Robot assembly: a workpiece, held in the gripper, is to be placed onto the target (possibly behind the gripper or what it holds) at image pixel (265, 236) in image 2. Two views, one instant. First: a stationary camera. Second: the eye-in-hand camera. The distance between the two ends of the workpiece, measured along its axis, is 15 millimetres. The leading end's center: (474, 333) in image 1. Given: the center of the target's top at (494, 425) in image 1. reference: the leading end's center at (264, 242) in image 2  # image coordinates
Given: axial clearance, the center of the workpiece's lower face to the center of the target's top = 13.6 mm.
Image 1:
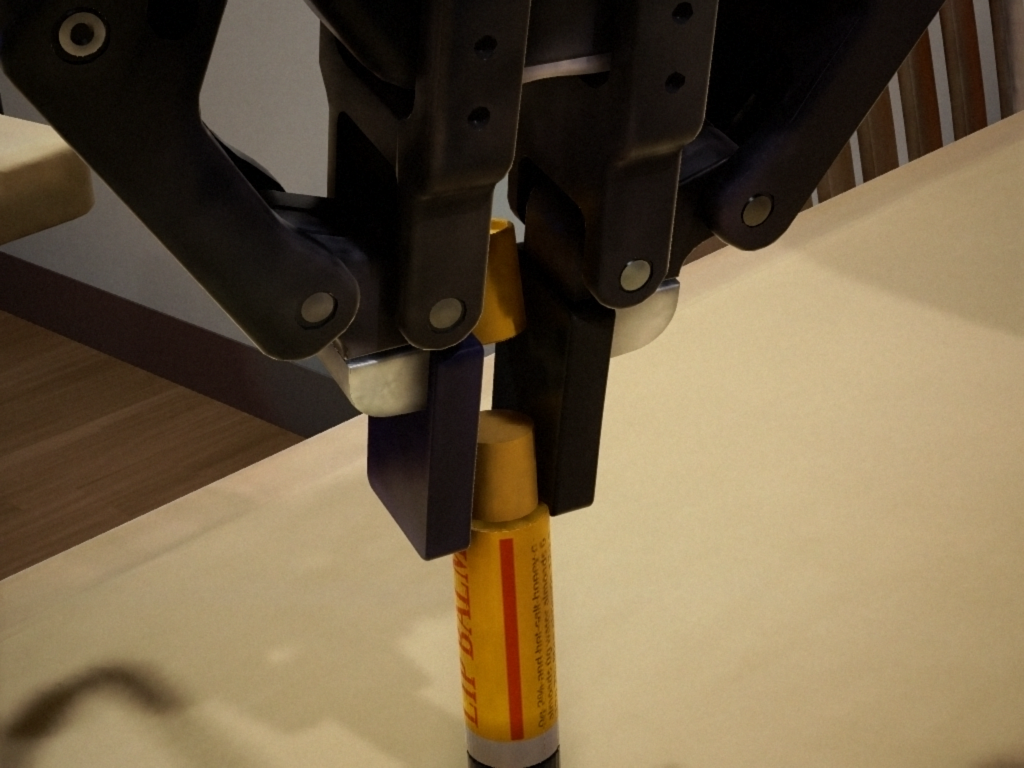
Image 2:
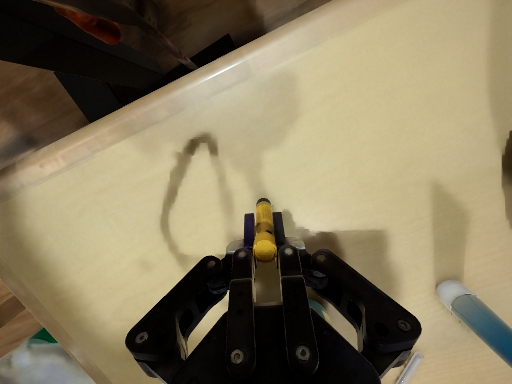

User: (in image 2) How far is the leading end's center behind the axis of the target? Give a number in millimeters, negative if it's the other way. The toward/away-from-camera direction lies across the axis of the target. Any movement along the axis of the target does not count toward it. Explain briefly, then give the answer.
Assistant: Image 2: leading end at (264, 242), target at (265, 236)
Image 1: leading end at (474, 333), target at (494, 425)
Let g be the gap along the axis, d the offset away from image 2's camera, and s the offset to the right in image 2
s ≈ -0.9 mm
In image 2 it looks 3.8 mm out along the axis: 0.48 g + 0.88 d = 3.8
In image 1 it looks 13.4 mm out along the axis: 0.9 g - 0.39 d + 0.18 s = 13.4
Solving: g = 13.7 mm, d = -3.2 mm
=> -3.2

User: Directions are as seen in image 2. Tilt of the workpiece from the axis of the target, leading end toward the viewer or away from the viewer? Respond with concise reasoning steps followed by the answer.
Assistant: Leading end at (264, 242)
10 mm back along its center line: (264, 248)
If it were straight, that would be at (264, 250)
The difference has a component of 2.0 px toward the viewer
At about 1.37 px/mm, that's 2.0 / 1.37 = 1.5 mm
Its rear end leans asin(1.5 / 10) = 9° that way, so its leading end points away from the viewer
=> Away

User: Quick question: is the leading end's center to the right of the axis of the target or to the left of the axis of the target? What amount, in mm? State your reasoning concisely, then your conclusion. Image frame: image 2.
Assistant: Leading end at (264, 242), target at (265, 236)
Gap along the axis ≈ 13.6 mm
Pushed straight on, it lands at (264, 233)
Its miss has a component of 1.2 px to the left
Scale that way ≈ 1.36 px/mm
Offset = 1.2 / 1.36 = 0.9 mm
=> Left, 0.9 mm
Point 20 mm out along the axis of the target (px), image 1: (486, 297)
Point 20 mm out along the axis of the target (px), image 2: (266, 251)
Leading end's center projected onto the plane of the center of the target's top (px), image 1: (479, 419)
